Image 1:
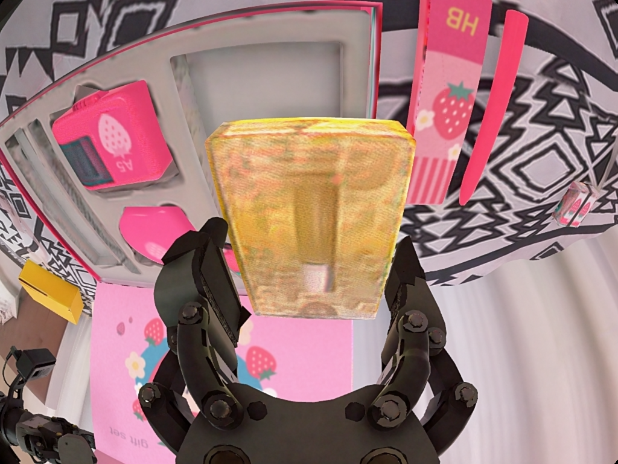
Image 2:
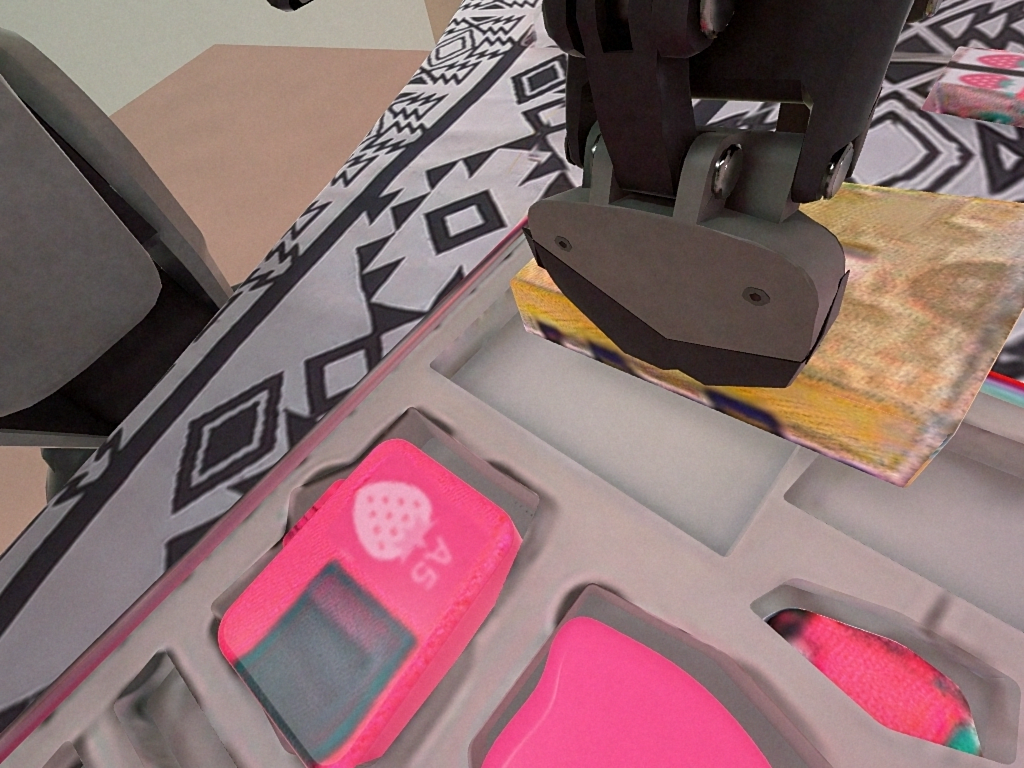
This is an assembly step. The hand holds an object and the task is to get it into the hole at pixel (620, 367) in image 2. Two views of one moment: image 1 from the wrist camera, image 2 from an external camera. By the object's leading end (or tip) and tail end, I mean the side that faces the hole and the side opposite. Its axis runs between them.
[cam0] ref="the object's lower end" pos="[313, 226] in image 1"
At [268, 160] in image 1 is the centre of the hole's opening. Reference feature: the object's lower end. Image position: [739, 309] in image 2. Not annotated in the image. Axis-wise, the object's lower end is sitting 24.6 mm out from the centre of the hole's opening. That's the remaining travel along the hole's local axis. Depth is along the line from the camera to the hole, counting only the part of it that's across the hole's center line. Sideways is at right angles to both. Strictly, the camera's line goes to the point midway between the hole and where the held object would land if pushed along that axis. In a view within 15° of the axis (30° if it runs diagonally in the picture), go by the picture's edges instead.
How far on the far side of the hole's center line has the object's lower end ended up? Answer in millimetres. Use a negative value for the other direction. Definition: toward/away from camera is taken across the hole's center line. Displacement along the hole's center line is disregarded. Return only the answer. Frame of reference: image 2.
+14.7

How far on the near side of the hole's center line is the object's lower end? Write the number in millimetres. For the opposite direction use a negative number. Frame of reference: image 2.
-14.7

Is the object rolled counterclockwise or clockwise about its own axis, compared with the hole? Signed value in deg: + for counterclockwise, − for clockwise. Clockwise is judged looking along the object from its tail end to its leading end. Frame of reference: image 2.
-0.2

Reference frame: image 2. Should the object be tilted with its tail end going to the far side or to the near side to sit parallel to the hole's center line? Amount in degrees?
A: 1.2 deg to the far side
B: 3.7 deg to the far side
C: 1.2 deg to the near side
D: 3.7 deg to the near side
D

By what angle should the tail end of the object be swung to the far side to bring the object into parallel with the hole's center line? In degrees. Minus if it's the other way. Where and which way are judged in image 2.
-3.7

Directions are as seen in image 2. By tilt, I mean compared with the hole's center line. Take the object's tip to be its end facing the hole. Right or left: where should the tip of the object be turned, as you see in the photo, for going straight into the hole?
left

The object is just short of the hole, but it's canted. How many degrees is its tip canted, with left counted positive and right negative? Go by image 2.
-7.7°
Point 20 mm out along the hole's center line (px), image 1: [262, 182]
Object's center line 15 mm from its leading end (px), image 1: [313, 245]
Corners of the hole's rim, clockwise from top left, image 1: [168, 57], [347, 35], [339, 236], [227, 236]
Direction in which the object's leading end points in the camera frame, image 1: [0.02, -0.65, 0.76]
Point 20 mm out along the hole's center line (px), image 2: [623, 334]
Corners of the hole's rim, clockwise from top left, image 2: [546, 244], [850, 368], [743, 571], [427, 366]
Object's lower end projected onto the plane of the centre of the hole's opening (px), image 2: [722, 354]
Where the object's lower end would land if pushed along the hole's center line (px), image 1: [314, 197]

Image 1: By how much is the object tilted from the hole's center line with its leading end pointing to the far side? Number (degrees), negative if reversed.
+8.6

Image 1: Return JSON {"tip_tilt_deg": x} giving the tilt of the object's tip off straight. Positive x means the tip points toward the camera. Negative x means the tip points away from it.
{"tip_tilt_deg": -8.6}
